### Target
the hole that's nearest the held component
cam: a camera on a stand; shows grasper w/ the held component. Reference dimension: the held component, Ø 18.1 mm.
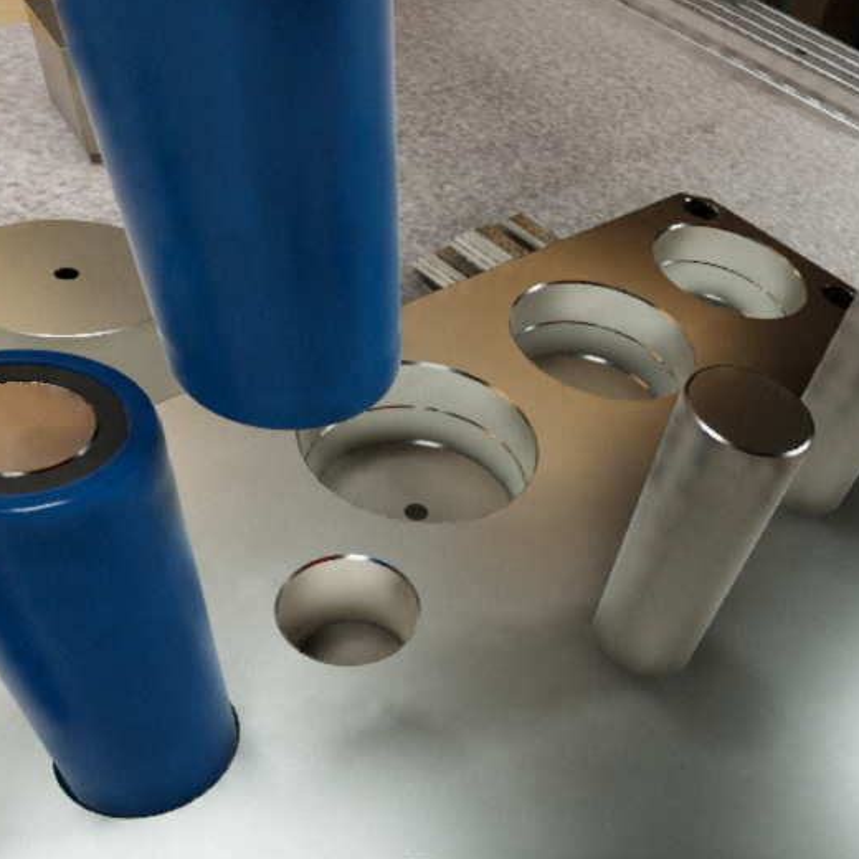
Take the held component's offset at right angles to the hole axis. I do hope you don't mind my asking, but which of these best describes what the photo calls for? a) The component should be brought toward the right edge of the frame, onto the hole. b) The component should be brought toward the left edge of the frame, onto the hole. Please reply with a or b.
a
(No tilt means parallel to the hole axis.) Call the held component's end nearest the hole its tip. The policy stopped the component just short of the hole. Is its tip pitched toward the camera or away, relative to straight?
Its tip is pitched away from the camera.
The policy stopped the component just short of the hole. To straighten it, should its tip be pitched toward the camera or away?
Its tip should be pitched toward the camera.
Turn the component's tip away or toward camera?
toward
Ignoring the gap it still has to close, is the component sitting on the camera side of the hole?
Yes
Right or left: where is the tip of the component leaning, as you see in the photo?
right
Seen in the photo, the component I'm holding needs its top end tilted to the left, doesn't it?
No
